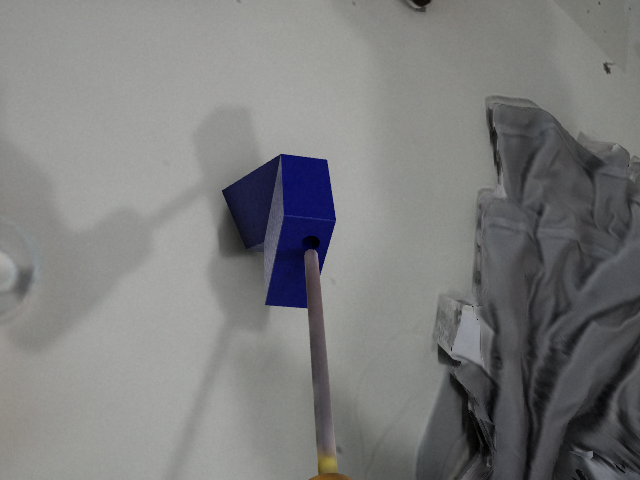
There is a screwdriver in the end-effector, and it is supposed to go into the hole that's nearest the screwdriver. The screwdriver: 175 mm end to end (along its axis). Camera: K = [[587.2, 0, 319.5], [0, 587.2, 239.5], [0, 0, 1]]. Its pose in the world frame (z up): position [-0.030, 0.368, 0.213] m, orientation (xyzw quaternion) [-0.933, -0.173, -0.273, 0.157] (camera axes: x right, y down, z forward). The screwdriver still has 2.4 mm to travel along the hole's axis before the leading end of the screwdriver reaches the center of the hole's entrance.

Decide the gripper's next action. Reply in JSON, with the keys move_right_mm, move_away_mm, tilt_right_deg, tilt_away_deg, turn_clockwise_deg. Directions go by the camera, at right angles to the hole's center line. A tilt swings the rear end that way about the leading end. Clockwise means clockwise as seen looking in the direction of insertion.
{"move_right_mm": 0.3, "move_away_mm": -3.2, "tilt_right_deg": 1, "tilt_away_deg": 6, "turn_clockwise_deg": 0}
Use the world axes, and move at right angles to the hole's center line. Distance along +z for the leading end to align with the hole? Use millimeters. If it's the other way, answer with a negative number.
2.3
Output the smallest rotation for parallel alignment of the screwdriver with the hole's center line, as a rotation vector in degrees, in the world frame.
[4, 2, 4]
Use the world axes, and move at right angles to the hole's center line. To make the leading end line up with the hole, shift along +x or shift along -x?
-x
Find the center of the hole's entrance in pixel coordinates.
[310, 243]
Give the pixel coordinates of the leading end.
[311, 254]
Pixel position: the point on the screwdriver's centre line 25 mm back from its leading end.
[314, 304]
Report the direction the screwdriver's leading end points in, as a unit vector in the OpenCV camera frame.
[-0.05, -0.59, 0.80]
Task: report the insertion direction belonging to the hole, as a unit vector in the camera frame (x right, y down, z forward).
[-0.08, -0.67, 0.74]
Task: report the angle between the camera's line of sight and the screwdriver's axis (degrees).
37.9
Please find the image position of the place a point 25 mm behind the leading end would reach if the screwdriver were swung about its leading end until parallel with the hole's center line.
[316, 309]
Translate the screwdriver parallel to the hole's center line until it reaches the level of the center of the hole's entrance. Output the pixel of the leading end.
[310, 249]
